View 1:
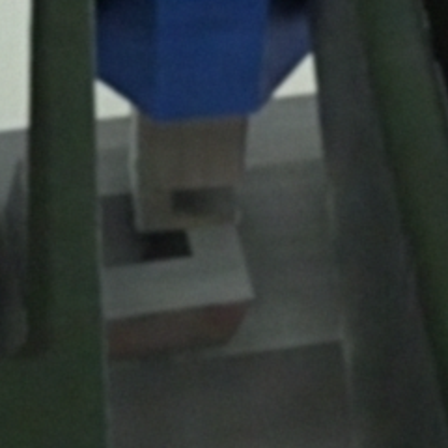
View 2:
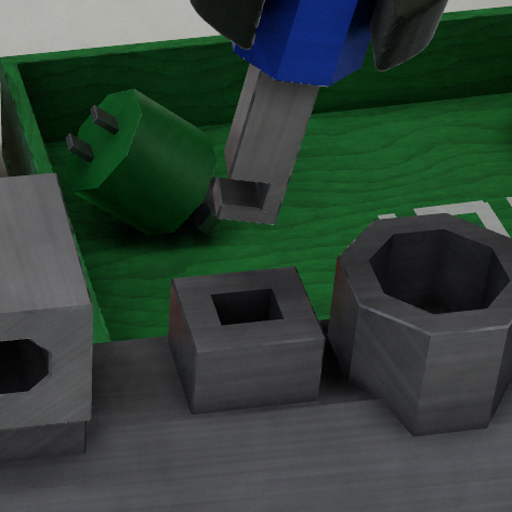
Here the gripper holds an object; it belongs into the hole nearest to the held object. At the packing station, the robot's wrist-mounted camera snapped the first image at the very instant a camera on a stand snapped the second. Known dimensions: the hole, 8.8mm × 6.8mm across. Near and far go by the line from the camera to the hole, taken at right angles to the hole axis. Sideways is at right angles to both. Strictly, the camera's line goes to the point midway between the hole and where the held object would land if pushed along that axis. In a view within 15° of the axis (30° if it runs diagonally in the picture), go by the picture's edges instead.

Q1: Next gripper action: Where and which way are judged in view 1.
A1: Tilt the object's upper end 10° to the right, pivoting on its leading end. Roll it 7° anticlockwise, as seen from its upper end. Shift the object 3 mm to the left and 2 mm further from the camera. Then slide it straight in.
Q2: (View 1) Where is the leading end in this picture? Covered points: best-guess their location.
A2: (183, 196)
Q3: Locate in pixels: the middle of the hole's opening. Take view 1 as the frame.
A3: (135, 227)
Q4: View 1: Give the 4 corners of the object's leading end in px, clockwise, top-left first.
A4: (129, 167), (229, 158), (239, 226), (137, 234)
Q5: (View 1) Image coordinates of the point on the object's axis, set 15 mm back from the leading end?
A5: (187, 102)
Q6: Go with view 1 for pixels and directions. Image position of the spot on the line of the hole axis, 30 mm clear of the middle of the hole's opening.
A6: (204, 71)
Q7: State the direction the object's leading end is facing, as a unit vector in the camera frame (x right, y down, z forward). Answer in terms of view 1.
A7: [0.10, 0.57, 0.82]
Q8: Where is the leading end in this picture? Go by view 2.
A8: (243, 208)
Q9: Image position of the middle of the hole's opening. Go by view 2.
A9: (247, 306)
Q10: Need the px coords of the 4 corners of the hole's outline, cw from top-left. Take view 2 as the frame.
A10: (210, 294), (272, 288), (284, 319), (221, 325)
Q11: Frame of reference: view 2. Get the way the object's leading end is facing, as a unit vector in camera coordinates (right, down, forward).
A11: [-0.18, 0.70, 0.69]
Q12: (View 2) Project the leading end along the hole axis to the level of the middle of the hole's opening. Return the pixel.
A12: (236, 292)
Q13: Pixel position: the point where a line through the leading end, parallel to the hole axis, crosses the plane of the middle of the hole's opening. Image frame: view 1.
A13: (152, 262)
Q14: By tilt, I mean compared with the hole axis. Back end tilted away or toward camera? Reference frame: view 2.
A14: toward
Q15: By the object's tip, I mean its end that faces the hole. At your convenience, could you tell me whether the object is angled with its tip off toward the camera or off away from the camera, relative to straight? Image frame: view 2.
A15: Away
